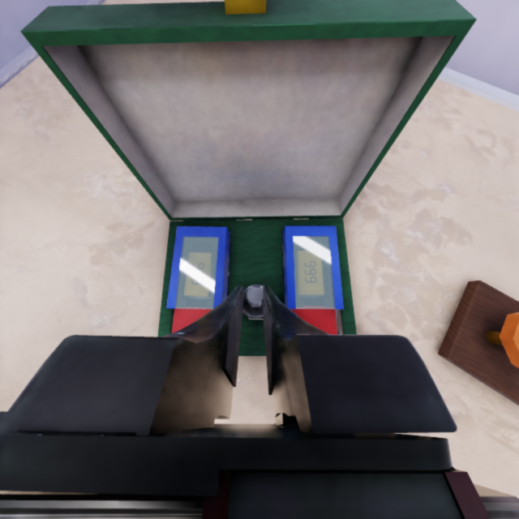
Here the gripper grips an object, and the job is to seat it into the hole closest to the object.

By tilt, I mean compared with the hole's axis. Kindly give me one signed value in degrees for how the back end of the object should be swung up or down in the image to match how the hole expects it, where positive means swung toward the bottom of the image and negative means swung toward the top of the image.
+12°
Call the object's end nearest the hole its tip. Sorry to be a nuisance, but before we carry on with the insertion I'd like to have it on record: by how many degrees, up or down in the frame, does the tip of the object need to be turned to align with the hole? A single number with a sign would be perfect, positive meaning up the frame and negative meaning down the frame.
+12°
